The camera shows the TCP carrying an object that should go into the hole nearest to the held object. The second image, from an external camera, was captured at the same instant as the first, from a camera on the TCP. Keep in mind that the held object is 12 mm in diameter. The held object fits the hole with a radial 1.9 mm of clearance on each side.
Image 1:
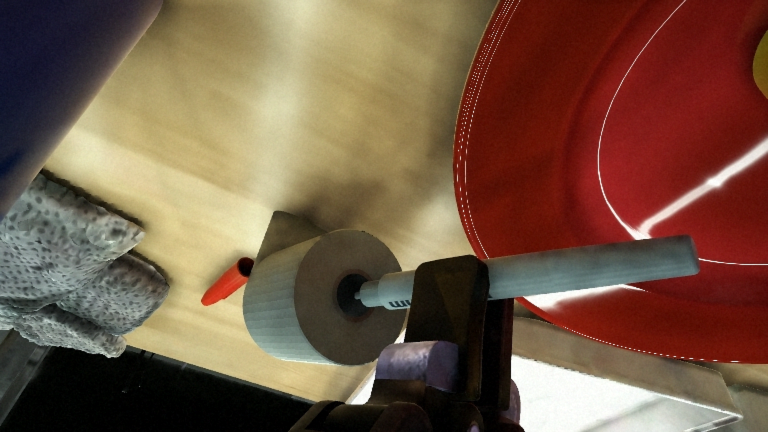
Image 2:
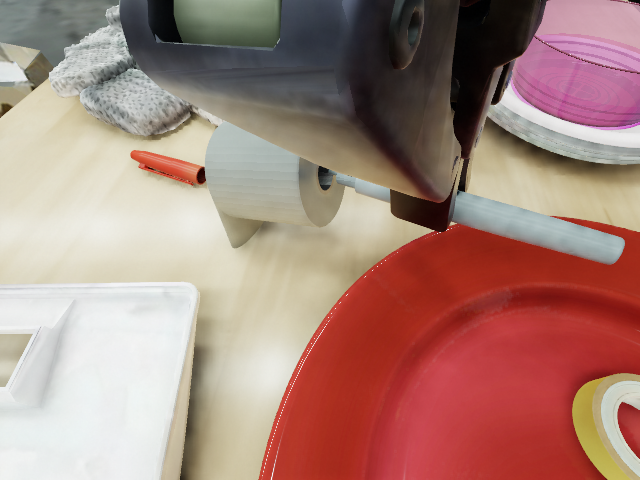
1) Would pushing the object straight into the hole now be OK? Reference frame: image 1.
Not yet. Tilt the object's back end 13 degrees to the near side, pivoting on its leading end. Then slide it straight in.
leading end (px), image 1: x=354, y=295
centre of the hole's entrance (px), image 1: x=355, y=295
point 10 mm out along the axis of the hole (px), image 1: x=370, y=292
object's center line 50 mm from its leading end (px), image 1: x=476, y=280
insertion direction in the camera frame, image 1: [-0.59, 0.21, 0.78]
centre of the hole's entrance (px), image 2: x=326, y=172
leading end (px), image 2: x=328, y=170
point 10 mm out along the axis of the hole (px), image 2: x=346, y=173
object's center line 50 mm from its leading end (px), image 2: x=440, y=202
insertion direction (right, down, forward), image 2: [-0.89, -0.12, 0.44]
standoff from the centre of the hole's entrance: 1.2 mm
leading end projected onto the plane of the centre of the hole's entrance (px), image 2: x=326, y=170
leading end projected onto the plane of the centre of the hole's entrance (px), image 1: x=353, y=296
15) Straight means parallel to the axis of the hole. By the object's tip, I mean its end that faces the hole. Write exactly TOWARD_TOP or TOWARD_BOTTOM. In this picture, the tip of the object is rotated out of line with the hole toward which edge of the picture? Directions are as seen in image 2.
TOWARD_TOP
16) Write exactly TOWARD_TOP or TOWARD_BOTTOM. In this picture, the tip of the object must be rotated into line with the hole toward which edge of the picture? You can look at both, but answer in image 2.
TOWARD_BOTTOM
